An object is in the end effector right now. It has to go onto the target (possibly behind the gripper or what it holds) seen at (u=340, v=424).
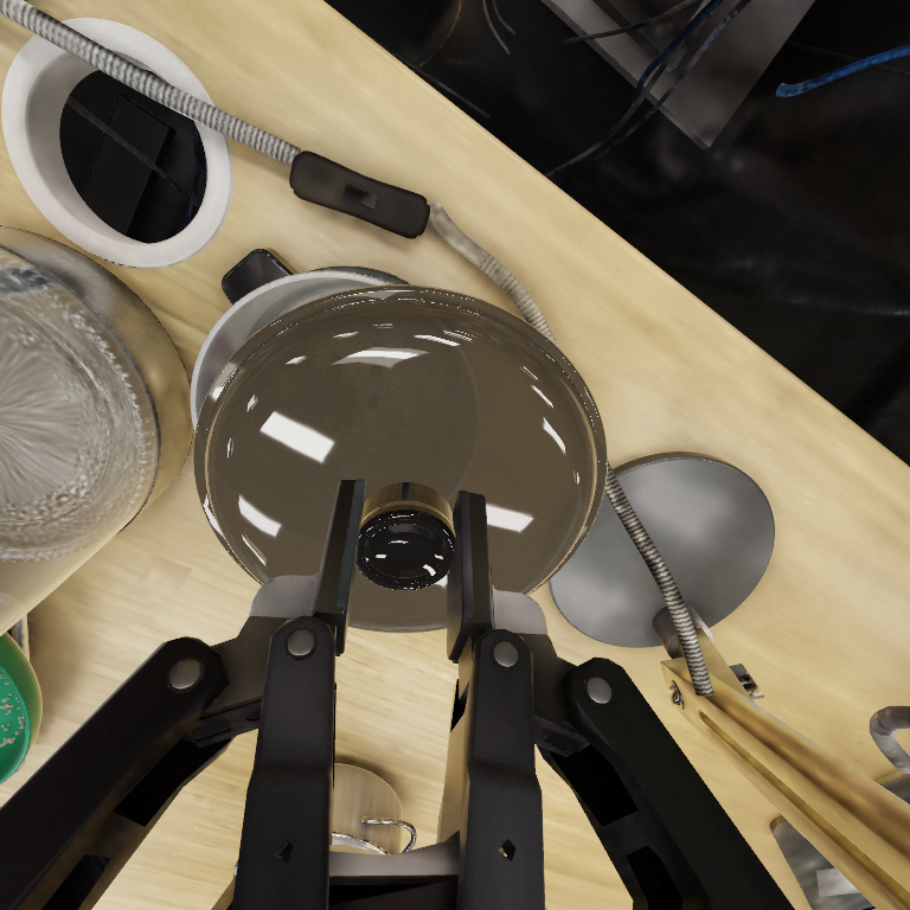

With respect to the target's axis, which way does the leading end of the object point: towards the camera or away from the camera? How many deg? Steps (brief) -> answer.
Leading end at (407, 490)
20 mm back along its center line: (406, 532)
If it were straight, that would be at (405, 524)
The difference has a component of 7.7 px away from the camera
At about 3.22 px/mm, that's 7.7 / 3.22 = 2.4 mm
Its back end leans asin(2.4 / 20) = 7° that way, so its leading end points towards the camera
So: 7 deg towards
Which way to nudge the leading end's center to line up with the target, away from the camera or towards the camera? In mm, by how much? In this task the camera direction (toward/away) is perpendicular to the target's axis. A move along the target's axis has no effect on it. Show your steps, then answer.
Leading end at (407, 490), target at (340, 424)
Gap along the axis ≈ 68.0 mm
Pushed straight on, it lands at (411, 416)
Its miss has a component of 25.0 px towards the camera
Scale that way ≈ 2.17 px/mm
Offset = 25.0 / 2.17 = 11.5 mm
So: 11.5 mm away
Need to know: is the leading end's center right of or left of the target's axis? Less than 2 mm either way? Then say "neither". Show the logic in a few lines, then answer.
Leading end at (407, 490), target at (340, 424)
Gap along the axis ≈ 68.0 mm
Pushed straight on, it lands at (411, 416)
Its miss has a component of 66.8 px right
Scale that way ≈ 2.35 px/mm
Offset = 66.8 / 2.35 = 28.4 mm
So: Right
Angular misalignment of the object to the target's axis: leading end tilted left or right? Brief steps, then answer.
Leading end at (407, 490)
20 mm back along its center line: (406, 532)
If it were straight, that would be at (405, 524)
The difference has a component of 2.7 px right
At about 3.7 px/mm, that's 2.7 / 3.7 = 0.7 mm
Its back end leans asin(0.7 / 20) = 2° that way, so its leading end points left
So: Left
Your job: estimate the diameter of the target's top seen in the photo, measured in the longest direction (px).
297
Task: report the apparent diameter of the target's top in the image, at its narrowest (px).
269
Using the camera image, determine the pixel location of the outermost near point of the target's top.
(372, 277)
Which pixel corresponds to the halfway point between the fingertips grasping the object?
(408, 507)
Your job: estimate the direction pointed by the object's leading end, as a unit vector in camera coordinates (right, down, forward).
[-0.07, -0.51, 0.86]
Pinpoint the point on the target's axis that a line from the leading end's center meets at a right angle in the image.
(307, 501)
